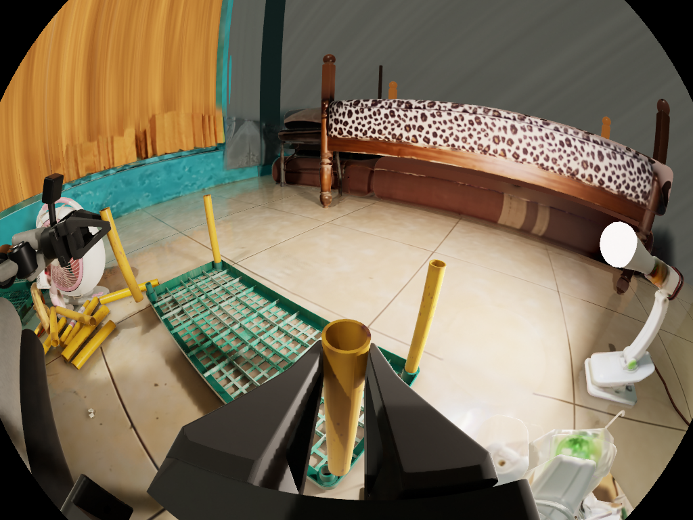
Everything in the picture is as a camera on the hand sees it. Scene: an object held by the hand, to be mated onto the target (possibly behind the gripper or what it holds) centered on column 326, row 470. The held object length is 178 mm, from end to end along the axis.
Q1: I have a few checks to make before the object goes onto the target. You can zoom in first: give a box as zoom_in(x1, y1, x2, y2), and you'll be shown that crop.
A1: zoom_in(310, 410, 410, 510)
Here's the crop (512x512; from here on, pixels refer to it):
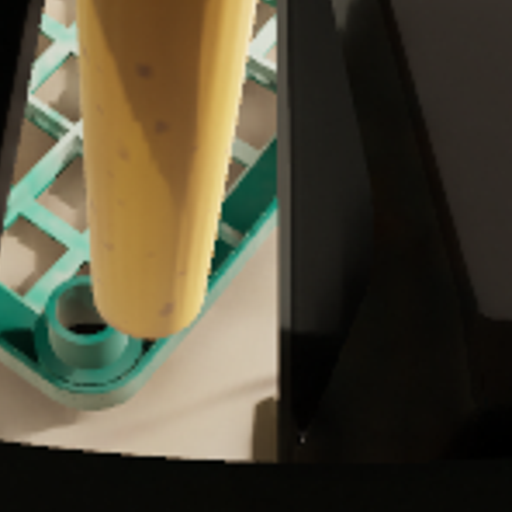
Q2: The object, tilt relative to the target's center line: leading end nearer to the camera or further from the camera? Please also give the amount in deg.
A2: Further, 1.1 degrees
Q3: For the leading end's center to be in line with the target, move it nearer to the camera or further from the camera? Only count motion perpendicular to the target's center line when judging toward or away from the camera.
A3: Further
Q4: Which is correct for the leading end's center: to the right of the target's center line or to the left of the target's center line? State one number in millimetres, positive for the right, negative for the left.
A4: 11.9
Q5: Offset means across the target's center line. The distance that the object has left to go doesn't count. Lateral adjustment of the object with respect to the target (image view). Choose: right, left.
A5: Left
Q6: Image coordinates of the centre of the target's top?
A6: (85, 309)
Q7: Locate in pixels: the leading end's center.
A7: (148, 290)
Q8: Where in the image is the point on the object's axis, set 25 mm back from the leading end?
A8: (150, 250)
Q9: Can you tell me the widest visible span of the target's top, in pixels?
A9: 79 px
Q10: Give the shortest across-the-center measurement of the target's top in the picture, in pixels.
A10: 67 px
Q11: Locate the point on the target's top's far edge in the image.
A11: (84, 275)
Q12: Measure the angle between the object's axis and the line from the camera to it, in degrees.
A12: 16.4 degrees
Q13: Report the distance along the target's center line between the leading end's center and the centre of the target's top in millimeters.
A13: Unclear from this far: about 7 to 38 mm. A closer look would help.
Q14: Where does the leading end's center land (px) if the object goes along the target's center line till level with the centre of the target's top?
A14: (146, 336)
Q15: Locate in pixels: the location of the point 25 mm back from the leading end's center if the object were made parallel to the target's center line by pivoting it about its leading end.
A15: (150, 248)
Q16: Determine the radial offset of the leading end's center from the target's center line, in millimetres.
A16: 13.5 mm
